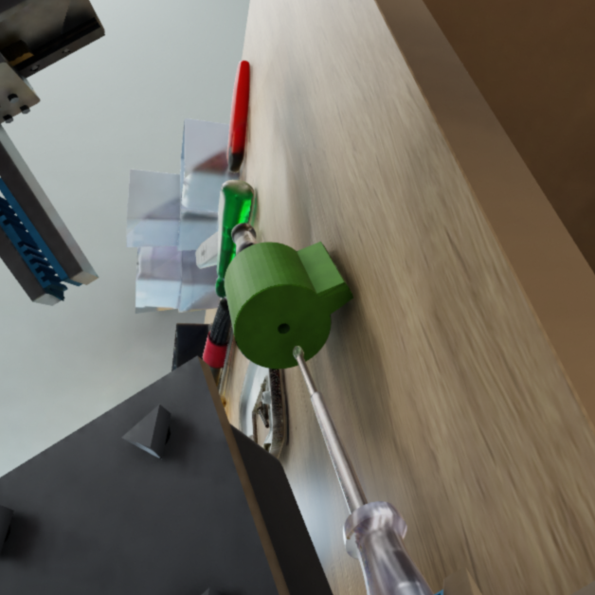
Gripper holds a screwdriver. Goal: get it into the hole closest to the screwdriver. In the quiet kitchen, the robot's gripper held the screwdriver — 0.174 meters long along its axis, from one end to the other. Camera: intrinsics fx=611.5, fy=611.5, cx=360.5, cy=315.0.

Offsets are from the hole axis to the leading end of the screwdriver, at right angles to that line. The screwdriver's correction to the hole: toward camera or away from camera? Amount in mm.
Toward camera, 3.8 mm.

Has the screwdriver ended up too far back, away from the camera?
Yes

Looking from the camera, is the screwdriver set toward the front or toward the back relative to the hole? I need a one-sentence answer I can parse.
It is set toward the back.

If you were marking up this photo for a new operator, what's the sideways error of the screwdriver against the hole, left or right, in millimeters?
Right, 2.3 mm
